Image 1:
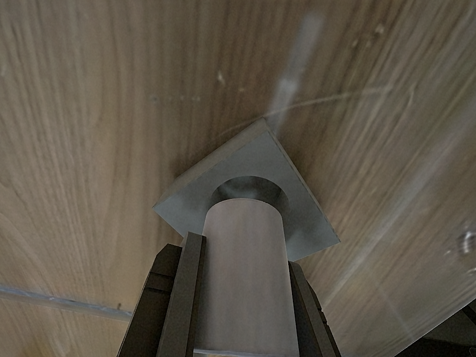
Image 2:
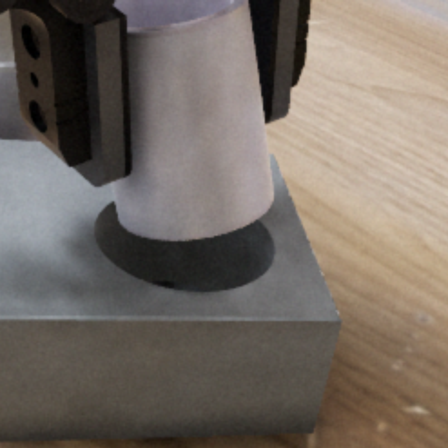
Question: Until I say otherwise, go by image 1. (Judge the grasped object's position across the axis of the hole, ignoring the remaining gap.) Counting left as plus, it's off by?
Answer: 2 mm
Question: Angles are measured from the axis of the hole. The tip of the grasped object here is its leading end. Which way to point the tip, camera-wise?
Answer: Away from the camera.
